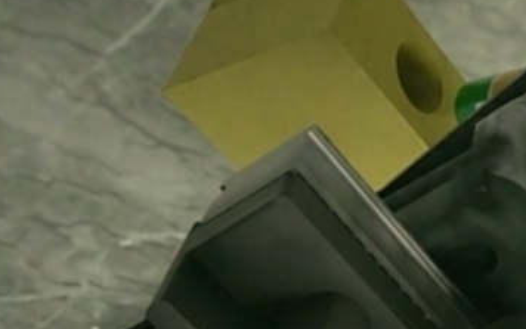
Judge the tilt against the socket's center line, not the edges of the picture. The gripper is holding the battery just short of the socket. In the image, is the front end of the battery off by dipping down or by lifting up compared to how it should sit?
up

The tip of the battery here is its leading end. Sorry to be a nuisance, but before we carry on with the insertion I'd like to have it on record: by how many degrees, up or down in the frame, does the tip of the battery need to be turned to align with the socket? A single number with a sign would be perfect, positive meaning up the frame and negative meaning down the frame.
-3°

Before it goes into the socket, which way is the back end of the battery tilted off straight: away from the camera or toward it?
The back end is tilted 19° toward the camera.

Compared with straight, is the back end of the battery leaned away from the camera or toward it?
Toward the camera

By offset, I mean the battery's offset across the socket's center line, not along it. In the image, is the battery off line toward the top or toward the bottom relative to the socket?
Toward the bottom

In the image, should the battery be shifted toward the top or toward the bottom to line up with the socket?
Toward the top

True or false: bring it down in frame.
False
